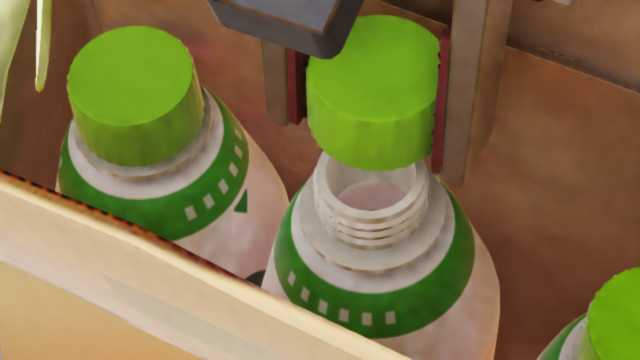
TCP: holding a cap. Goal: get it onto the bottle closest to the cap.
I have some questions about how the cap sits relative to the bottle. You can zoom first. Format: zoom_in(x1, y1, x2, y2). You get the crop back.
zoom_in(250, 0, 490, 240)
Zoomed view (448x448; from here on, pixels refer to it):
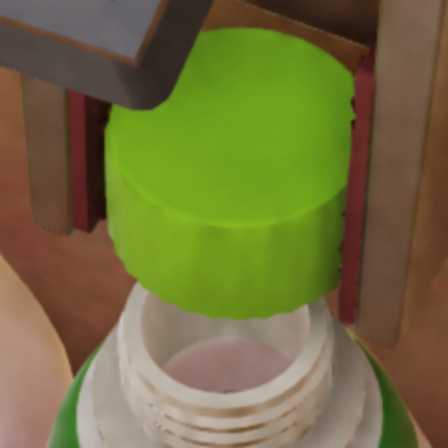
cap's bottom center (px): (240, 212)
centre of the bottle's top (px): (224, 321)
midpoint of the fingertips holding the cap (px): (240, 233)
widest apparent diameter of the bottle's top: 204 px
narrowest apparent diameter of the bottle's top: 169 px
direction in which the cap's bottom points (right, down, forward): [0.04, 0.59, 0.81]
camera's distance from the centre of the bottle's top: 34.4 cm
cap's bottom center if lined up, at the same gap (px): (221, 249)
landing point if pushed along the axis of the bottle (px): (243, 285)
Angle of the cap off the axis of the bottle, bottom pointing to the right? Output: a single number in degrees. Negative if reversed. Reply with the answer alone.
-1.1
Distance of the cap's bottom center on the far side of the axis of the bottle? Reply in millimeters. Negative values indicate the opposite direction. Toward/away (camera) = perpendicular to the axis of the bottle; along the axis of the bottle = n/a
5
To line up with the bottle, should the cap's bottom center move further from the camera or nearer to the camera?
nearer
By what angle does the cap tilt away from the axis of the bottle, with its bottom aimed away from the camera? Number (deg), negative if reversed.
-2.9
